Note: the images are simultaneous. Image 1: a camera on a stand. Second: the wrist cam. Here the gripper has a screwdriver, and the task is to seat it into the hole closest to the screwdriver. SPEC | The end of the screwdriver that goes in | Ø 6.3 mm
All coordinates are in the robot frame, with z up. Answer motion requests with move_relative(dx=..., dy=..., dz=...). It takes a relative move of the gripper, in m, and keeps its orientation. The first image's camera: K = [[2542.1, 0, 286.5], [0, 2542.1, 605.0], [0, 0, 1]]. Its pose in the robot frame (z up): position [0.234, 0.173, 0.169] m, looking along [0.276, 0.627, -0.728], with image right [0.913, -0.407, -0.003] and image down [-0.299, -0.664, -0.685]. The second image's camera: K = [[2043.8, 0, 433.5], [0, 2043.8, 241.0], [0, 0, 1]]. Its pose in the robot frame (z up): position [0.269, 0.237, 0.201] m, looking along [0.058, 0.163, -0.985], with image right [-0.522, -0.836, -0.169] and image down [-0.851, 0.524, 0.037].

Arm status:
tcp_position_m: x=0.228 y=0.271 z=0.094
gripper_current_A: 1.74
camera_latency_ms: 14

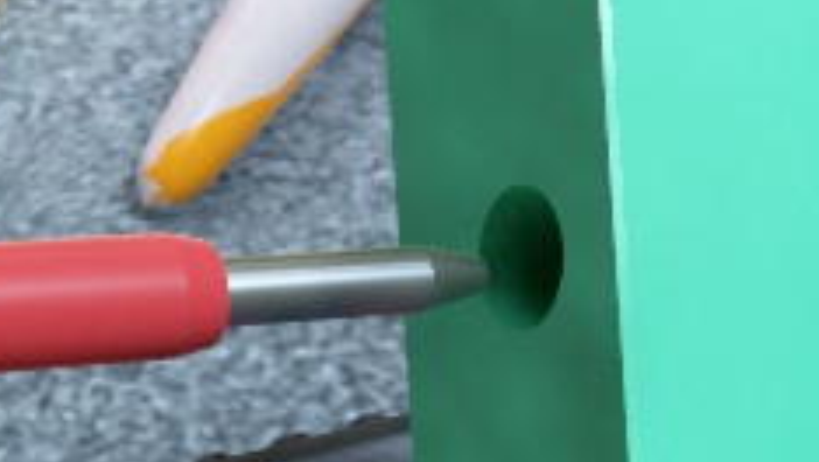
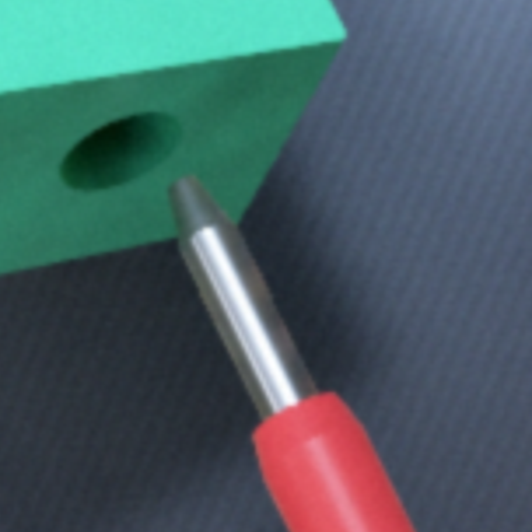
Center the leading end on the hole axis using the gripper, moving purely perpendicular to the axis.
move_relative(dx=0.000, dy=0.003, dz=-0.001)
